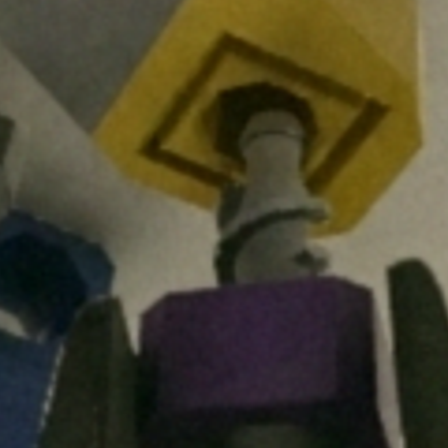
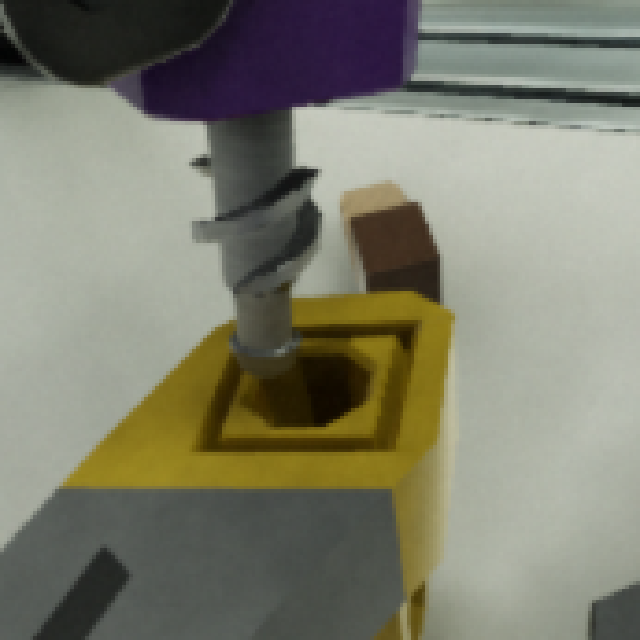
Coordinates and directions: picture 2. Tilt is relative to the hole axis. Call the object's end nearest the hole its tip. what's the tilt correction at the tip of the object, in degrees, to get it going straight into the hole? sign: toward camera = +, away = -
-5°
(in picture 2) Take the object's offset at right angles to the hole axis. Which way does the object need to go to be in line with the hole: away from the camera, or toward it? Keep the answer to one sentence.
It needs to go toward the camera.
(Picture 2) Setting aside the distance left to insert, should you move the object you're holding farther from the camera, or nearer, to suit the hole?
Nearer
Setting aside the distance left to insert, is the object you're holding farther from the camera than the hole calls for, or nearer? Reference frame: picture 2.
Farther
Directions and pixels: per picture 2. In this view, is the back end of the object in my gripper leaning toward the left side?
No
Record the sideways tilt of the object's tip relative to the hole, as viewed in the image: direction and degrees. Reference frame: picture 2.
Left, 10°
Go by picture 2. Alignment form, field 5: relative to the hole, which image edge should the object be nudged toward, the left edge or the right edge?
Right edge
